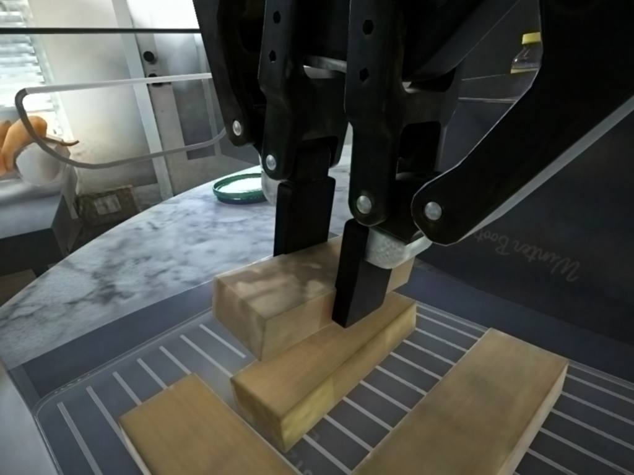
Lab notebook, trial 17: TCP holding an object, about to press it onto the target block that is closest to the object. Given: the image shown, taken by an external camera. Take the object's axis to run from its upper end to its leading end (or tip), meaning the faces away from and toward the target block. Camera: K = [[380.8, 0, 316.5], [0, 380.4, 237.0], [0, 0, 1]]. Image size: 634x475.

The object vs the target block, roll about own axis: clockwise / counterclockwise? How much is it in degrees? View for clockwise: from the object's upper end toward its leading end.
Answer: clockwise, 1°

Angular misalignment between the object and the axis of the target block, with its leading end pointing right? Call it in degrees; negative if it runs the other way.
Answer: -13

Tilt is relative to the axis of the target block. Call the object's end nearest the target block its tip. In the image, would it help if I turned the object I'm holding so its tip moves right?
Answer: Yes

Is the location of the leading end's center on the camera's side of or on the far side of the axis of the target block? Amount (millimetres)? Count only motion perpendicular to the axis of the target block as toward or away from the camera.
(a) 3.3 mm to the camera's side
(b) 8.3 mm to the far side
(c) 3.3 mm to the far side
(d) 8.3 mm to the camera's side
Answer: c

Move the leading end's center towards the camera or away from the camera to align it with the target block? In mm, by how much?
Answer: towards, 3.3 mm

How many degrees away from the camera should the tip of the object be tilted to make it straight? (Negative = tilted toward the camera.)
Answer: -2°
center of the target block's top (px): (333,334)
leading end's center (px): (322,296)
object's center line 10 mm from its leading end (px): (327,273)
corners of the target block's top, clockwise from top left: (227,377), (367,280), (418,300), (279,421)
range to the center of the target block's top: 14.5 cm
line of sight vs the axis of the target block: 51°
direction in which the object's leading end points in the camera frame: [-0.15, 0.89, 0.43]
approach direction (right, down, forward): [0.08, 0.91, 0.41]
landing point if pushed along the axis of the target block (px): (325,329)
